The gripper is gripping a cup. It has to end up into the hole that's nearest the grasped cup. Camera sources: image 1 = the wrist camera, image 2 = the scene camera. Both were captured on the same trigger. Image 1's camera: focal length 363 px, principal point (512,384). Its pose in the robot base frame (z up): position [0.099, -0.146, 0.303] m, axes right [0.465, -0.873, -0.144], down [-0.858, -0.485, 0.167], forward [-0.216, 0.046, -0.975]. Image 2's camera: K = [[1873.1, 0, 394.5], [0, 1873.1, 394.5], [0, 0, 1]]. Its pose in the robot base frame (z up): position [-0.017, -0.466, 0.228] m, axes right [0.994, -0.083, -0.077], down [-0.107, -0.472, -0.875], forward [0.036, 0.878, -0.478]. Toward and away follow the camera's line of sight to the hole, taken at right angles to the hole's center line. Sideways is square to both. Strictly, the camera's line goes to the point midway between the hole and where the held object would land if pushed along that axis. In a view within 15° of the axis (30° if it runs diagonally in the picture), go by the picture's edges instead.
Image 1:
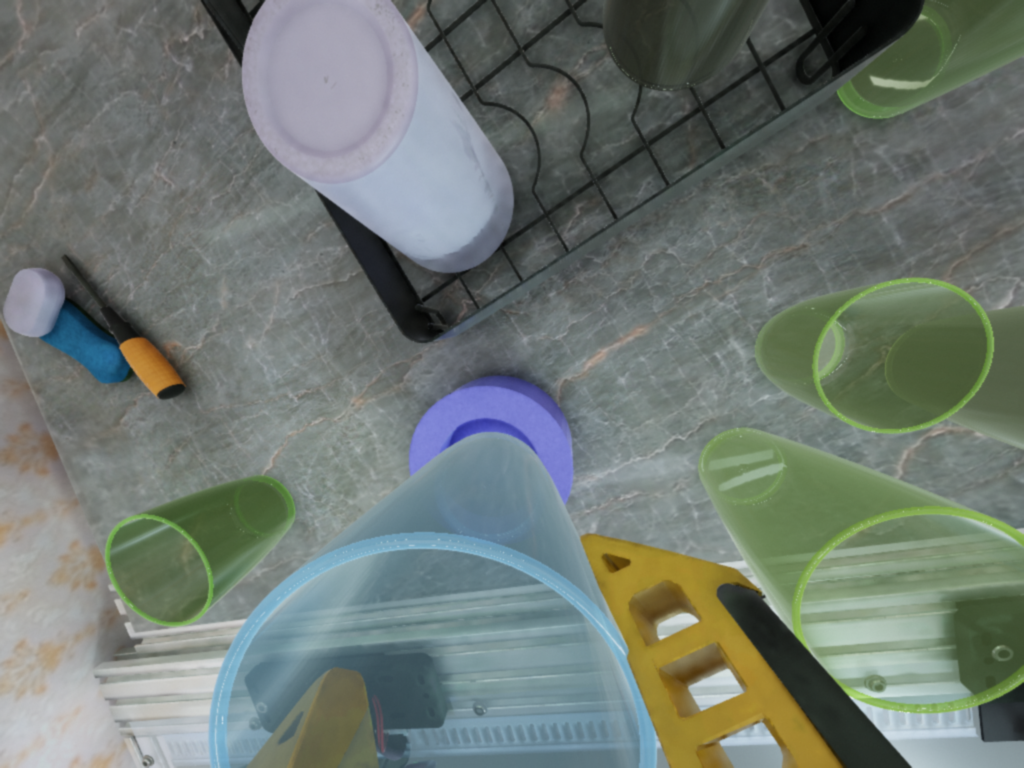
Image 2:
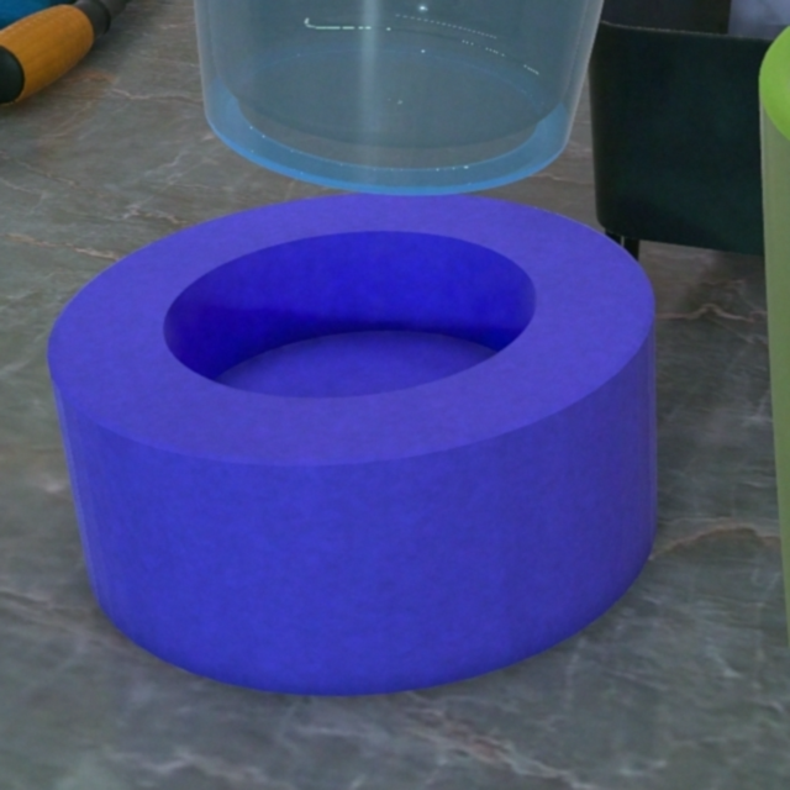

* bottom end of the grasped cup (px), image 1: (491,487)
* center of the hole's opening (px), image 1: (488,468)
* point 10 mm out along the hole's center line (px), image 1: (485,474)
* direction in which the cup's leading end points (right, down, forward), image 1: [0.02, -0.07, 1.00]
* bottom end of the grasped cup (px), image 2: (387,120)
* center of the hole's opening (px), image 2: (349,307)
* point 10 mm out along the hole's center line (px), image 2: (344,258)
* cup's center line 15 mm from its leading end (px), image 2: (393,39)
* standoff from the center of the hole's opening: 38.3 mm
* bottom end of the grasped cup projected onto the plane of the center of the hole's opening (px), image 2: (403,316)
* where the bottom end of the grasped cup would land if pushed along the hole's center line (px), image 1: (502,461)
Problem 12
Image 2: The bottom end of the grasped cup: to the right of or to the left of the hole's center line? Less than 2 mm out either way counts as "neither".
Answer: right
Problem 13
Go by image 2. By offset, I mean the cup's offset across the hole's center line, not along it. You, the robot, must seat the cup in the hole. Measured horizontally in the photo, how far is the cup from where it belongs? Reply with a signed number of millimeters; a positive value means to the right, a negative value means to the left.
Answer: +9.8 mm
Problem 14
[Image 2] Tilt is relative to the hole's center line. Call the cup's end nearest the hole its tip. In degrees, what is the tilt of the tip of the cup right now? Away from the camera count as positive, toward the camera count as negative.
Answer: +3°
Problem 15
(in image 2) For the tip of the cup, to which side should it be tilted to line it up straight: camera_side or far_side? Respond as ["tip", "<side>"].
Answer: ["tip", "camera_side"]
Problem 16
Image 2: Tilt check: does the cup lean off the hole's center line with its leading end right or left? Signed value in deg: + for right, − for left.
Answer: -9
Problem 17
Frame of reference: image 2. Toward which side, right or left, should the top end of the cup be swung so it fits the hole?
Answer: left
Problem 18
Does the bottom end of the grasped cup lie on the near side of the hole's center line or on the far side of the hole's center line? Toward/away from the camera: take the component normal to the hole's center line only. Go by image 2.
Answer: near side
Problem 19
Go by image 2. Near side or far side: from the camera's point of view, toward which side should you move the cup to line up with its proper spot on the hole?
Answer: Far side
